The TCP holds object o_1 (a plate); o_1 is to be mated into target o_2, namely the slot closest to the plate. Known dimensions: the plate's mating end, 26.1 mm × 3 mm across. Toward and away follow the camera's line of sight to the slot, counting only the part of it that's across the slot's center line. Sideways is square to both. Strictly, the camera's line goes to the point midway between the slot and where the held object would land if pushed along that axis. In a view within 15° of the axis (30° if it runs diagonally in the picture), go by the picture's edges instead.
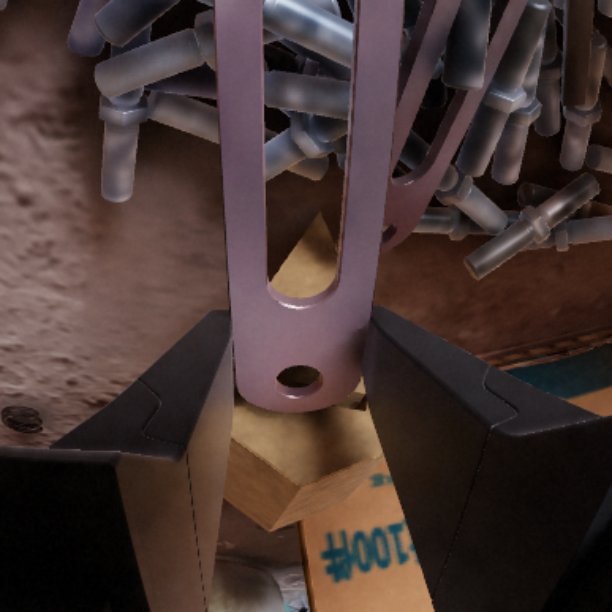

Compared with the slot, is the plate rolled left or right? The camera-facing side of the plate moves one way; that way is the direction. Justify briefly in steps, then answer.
Across its leading end, its midline runs from [265, 409] to [327, 406]
Matched to the slot, that would run from [265, 406] to [327, 409]
So it's rolled about 7° right
Answer: right
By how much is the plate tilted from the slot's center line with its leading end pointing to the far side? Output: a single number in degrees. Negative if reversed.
-7
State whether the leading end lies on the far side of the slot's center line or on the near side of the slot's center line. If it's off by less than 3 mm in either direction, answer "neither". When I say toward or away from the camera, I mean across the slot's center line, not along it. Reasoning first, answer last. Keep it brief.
Leading end at [296, 408], slot at [308, 393]
Gap along the axis ≈ 3.6 mm
Pushed straight in, it lands at [293, 415]
Its miss has a component of 26.4 px to the near side
Scale that way ≈ 3.8 px/mm
Offset = 26.4 / 3.8 = 6.9 mm
Answer: near side
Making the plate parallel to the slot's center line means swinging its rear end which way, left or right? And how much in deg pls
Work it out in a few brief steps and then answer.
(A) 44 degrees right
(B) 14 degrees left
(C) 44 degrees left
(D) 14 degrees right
Leading end at [296, 408]
50 mm back along its center line: [304, 203]
If it were straight, that would be at [369, 250]
The difference has a component of 80.6 px left
At about 6.47 px/mm, that's 80.6 / 6.47 = 12.5 mm
Its rear end leans asin(12.5 / 50) = 14° that way, so its leading end points right
Answer: D
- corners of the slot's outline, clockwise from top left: [250, 374], [366, 393], [366, 411], [247, 391]
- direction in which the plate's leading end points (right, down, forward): [0.01, 0.83, 0.56]
